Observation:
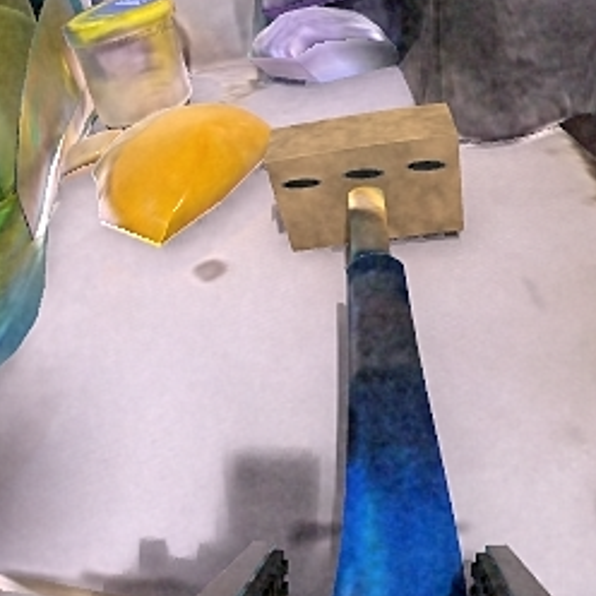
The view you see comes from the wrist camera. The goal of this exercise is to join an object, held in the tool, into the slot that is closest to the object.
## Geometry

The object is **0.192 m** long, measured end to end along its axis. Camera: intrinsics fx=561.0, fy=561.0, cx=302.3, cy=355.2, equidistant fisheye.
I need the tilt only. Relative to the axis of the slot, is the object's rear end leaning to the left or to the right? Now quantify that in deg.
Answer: 1 deg right
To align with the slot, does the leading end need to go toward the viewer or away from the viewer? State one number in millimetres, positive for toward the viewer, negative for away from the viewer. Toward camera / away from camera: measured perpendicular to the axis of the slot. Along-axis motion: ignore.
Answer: 5
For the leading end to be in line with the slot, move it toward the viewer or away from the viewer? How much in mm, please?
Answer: 5 mm toward
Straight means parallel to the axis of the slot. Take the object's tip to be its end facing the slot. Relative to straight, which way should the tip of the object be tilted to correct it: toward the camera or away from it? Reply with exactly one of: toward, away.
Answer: toward
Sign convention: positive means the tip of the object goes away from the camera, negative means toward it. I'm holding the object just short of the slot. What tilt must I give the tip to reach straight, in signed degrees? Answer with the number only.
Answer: -3
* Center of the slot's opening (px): (363, 174)
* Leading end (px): (365, 187)
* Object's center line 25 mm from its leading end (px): (368, 222)
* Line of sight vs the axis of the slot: 32 deg
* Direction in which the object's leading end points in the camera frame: [0.04, -0.73, 0.68]
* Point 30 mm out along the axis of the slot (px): (366, 219)
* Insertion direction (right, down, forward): [0.05, -0.77, 0.64]
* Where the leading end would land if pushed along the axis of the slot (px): (365, 183)
